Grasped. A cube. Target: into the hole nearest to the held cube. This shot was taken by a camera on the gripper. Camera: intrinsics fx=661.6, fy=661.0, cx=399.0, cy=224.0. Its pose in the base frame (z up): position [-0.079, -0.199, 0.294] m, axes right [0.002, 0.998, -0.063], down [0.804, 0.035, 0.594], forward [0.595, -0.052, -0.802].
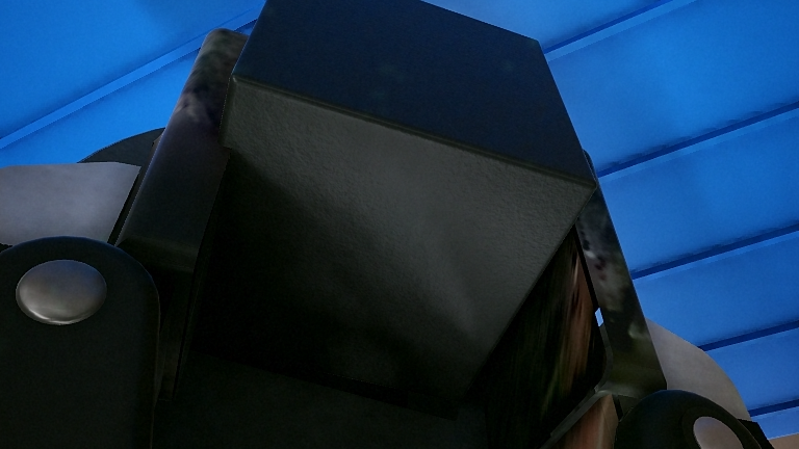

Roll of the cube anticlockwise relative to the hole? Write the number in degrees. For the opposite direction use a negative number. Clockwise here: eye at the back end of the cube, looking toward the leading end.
+3
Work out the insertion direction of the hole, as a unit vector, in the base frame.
[0.94, -0.33, 0.00]
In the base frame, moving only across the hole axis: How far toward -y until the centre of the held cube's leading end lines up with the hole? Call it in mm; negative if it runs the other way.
+0.4
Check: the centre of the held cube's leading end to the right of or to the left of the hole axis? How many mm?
right, 0.5 mm
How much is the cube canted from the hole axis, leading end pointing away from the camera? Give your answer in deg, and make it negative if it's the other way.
0
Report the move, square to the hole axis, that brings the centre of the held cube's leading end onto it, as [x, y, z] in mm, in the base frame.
[-0.1, -0.4, 0.0]
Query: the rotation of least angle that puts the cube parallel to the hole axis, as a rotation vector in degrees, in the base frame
[0, 0, 0]
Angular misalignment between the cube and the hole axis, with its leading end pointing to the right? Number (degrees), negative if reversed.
0
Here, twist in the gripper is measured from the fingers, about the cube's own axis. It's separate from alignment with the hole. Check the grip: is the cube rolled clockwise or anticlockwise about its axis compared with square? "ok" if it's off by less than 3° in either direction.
ok
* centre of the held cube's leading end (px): x=336, y=276
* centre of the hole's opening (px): x=332, y=278
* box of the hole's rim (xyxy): [152, 167, 457, 422]
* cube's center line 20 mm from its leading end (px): x=379, y=163
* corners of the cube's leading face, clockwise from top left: x=237, y=173, x=446, y=230, x=460, y=404, x=176, y=342
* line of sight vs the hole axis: 48°
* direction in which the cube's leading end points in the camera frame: [-0.32, 0.75, 0.58]
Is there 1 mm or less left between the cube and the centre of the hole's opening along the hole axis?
yes
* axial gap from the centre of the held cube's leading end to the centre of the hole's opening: 0.6 mm
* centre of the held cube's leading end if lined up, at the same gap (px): x=333, y=275
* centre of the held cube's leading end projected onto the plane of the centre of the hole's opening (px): x=335, y=279
